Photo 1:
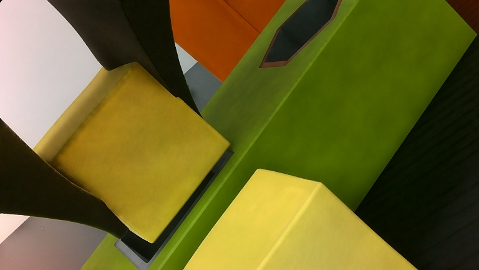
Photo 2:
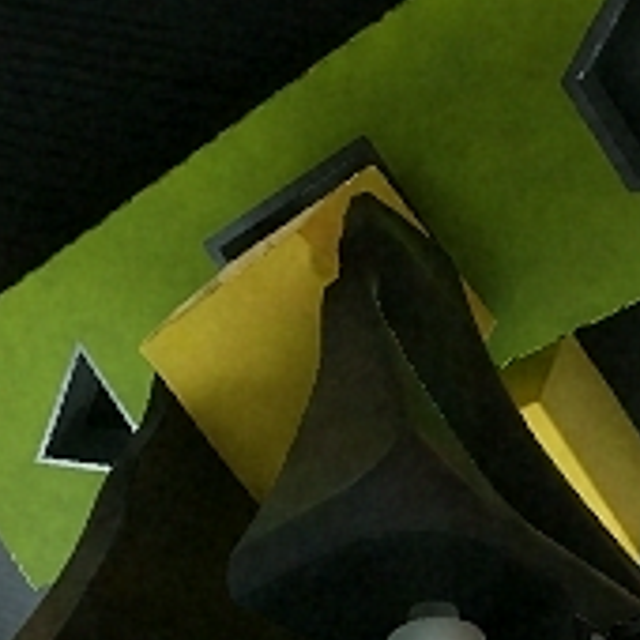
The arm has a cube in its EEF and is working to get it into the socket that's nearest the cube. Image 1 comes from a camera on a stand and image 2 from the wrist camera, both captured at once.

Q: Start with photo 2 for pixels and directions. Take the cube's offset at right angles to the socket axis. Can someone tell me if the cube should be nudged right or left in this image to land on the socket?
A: It should be nudged left.
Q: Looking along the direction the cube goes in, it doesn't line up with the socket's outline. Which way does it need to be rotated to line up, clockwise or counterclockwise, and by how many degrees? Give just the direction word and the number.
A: clockwise 2
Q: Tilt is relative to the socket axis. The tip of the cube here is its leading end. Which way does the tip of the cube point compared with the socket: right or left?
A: Left
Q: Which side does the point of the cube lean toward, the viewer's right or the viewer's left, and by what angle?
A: The viewer's left, 4°
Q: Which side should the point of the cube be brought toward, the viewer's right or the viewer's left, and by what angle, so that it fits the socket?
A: The viewer's right, 4°
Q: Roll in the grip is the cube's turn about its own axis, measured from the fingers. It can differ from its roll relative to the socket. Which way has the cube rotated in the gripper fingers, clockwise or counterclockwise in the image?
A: Clockwise
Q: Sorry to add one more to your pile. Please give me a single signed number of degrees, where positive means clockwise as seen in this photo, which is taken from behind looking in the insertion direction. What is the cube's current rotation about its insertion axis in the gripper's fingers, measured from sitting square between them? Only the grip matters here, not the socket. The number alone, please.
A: 2
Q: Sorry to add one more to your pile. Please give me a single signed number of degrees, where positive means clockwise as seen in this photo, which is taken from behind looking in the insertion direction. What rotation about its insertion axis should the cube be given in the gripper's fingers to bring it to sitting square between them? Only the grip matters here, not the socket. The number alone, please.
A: -2
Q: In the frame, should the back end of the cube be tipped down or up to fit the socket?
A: up
